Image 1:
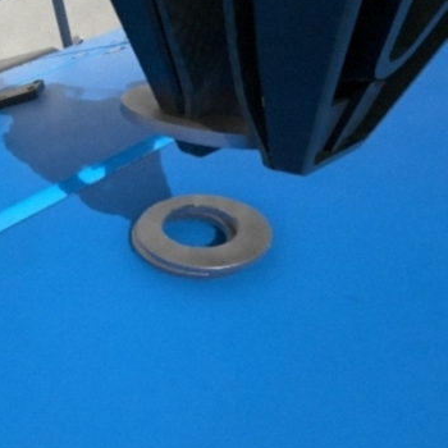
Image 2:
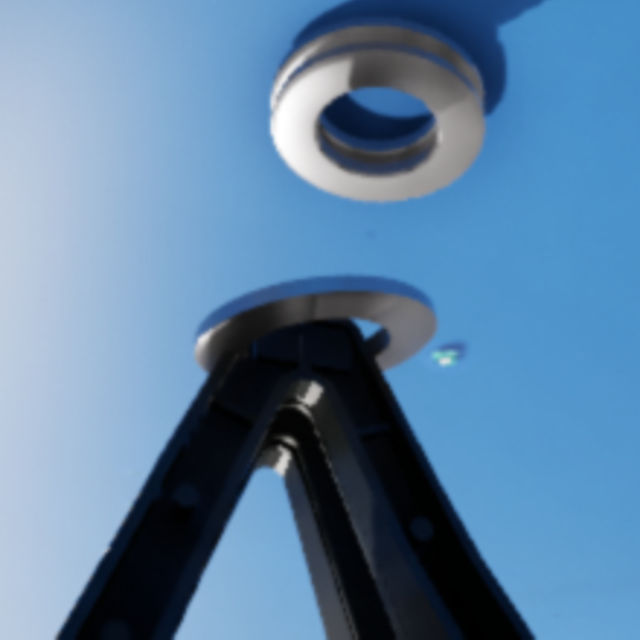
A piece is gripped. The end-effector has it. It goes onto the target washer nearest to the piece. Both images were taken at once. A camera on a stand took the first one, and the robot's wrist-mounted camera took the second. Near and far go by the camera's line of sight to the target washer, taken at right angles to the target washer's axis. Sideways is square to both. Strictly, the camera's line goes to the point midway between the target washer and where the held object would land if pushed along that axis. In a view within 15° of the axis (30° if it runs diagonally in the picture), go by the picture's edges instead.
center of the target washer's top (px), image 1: [197, 223]
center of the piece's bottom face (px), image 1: [203, 116]
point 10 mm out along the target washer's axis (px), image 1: [199, 191]
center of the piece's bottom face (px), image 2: [314, 327]
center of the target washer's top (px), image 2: [377, 134]
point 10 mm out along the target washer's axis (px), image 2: [375, 187]
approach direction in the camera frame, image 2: [0.06, -0.70, 0.71]
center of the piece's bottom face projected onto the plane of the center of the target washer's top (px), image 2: [329, 148]
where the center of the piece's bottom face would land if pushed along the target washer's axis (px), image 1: [197, 243]
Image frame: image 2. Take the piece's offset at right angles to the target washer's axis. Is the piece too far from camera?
Yes
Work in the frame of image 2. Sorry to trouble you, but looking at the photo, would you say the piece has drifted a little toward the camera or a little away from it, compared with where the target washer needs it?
away
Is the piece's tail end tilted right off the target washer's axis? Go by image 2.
yes
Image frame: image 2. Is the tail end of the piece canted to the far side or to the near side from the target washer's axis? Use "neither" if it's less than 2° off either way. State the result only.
far side
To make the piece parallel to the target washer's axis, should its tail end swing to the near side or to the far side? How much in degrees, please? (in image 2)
near side, 13°
